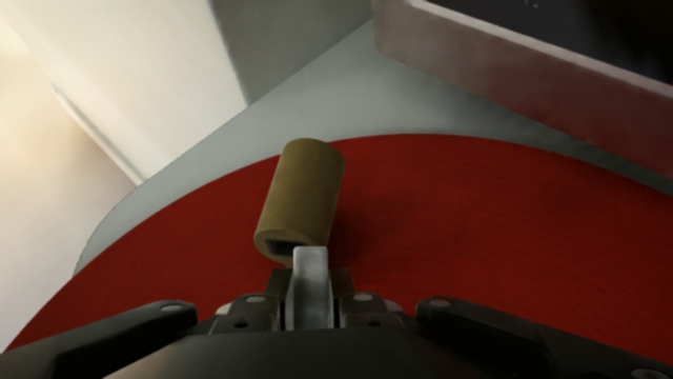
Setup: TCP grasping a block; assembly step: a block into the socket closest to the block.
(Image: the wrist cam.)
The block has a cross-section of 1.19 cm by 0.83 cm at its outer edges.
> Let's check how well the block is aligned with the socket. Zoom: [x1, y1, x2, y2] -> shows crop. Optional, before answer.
[230, 170, 420, 360]
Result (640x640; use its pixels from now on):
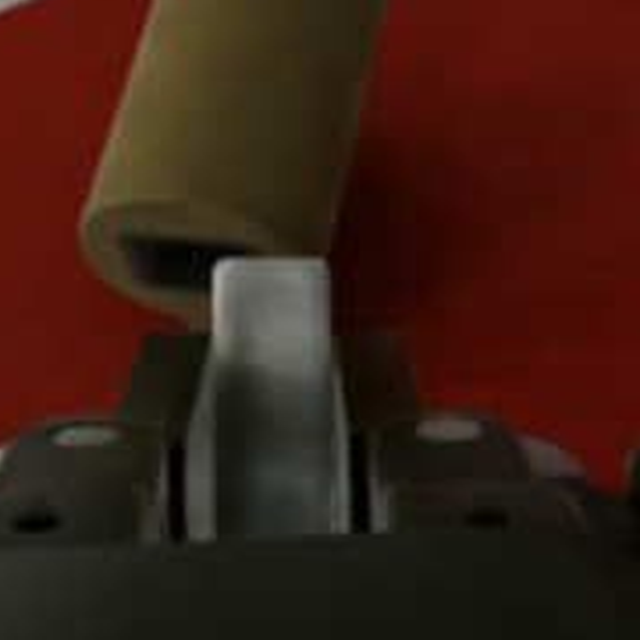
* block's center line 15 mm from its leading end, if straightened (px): [238, 397]
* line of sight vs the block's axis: 67 degrees
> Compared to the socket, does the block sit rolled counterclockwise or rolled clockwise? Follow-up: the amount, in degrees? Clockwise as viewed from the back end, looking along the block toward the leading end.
11 degrees clockwise
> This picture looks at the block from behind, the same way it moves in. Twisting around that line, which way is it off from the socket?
Clockwise.
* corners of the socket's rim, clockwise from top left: [129, 237], [248, 249], [264, 295], [149, 283]
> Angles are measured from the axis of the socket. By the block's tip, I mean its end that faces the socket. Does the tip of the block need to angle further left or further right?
Further right
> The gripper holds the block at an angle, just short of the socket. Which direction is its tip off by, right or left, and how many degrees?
Left, 13 degrees
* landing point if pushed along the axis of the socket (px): [278, 242]
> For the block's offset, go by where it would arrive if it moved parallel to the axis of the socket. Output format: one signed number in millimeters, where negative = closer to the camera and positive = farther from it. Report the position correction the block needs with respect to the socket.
10.0
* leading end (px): [271, 269]
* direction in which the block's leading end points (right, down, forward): [-0.03, -0.87, 0.49]
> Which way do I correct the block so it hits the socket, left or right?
left
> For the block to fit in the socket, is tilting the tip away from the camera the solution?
Yes
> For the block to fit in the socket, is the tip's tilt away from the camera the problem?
No
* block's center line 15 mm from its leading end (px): [271, 406]
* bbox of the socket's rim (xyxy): [129, 237, 264, 295]
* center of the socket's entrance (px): [197, 266]
